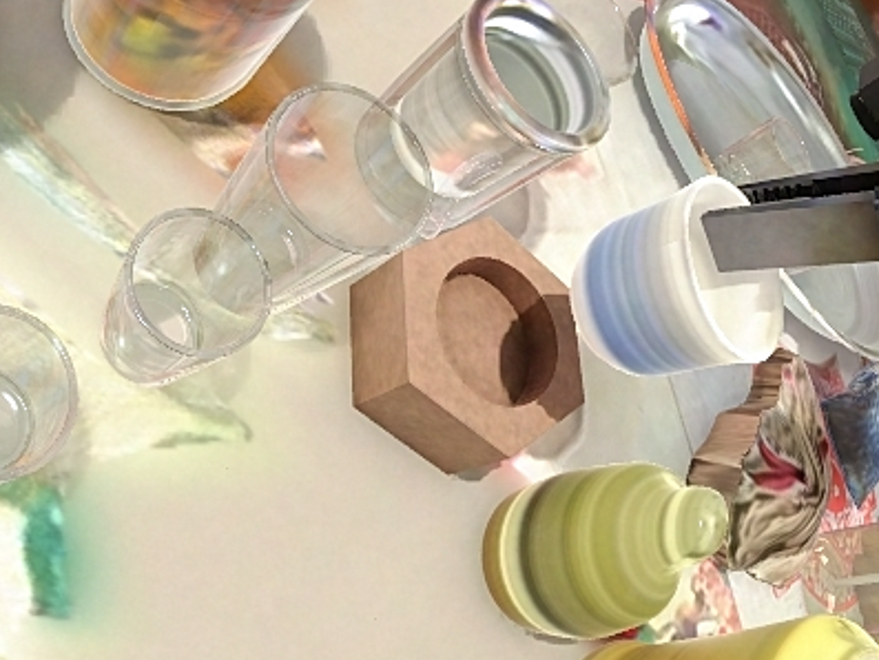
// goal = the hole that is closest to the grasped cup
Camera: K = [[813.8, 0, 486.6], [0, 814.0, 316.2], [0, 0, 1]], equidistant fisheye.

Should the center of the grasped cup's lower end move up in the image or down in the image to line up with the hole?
Up

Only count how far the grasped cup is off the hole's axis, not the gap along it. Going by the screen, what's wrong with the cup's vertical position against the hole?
It's low

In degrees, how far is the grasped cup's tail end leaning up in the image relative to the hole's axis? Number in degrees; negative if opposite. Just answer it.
-5.4

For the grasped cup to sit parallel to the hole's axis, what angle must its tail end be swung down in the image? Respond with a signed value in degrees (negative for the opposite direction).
-5.4

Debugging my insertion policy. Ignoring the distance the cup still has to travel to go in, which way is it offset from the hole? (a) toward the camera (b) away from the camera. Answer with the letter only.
b

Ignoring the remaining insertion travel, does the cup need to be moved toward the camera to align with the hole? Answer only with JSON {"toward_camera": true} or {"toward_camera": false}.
{"toward_camera": true}

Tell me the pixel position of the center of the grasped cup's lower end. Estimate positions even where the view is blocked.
(605, 308)

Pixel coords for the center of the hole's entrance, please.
(500, 330)

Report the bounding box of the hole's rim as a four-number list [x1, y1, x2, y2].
[435, 257, 557, 406]

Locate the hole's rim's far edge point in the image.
(548, 309)

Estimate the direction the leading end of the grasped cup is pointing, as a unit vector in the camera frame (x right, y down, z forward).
[-0.67, 0.23, 0.70]

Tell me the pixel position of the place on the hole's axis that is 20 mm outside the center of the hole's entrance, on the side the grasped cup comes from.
(533, 314)

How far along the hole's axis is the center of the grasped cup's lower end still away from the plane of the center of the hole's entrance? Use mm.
44.9 mm

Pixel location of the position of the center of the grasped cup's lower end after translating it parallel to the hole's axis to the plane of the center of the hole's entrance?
(525, 343)

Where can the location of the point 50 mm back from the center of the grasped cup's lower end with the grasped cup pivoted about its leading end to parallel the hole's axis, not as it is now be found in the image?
(713, 260)

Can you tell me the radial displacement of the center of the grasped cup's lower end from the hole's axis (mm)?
13.2 mm
